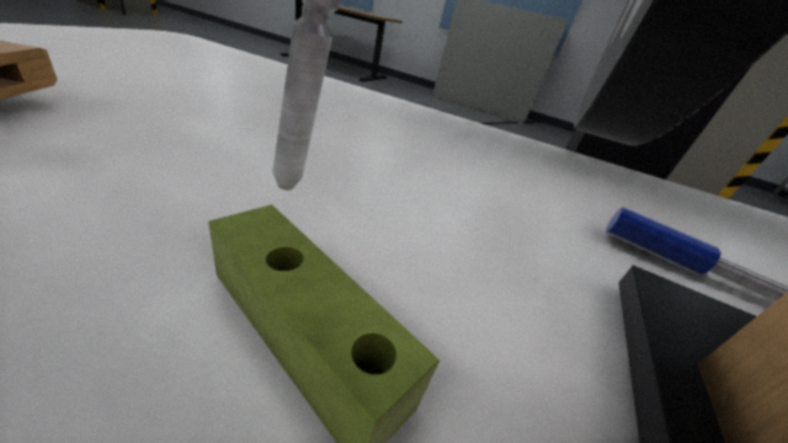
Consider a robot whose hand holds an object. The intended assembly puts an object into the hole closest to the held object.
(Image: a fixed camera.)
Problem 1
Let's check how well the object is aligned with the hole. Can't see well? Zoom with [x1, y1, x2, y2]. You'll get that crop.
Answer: [150, 0, 490, 340]
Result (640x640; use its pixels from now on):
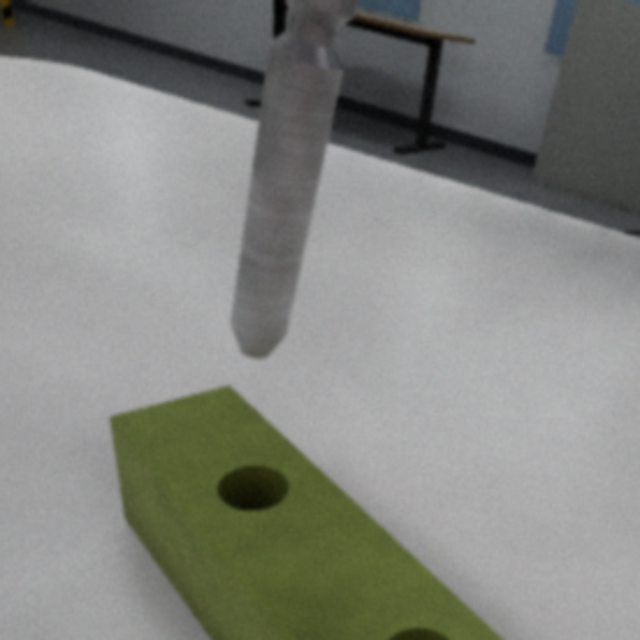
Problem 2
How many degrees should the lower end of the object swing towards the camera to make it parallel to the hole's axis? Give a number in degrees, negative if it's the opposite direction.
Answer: 6
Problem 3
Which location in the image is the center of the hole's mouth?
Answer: (253, 487)
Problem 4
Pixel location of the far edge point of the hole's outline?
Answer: (254, 465)
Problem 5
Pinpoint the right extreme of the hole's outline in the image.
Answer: (289, 486)
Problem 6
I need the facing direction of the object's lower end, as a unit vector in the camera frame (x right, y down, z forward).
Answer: [-0.34, 0.74, 0.58]
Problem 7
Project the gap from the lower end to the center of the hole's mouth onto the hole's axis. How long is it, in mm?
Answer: 20.4 mm
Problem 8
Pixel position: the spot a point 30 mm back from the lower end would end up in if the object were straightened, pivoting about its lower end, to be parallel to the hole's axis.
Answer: (257, 42)
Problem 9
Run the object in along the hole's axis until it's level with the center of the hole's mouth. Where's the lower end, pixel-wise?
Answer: (253, 488)
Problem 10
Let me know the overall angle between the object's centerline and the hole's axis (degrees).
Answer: 10°
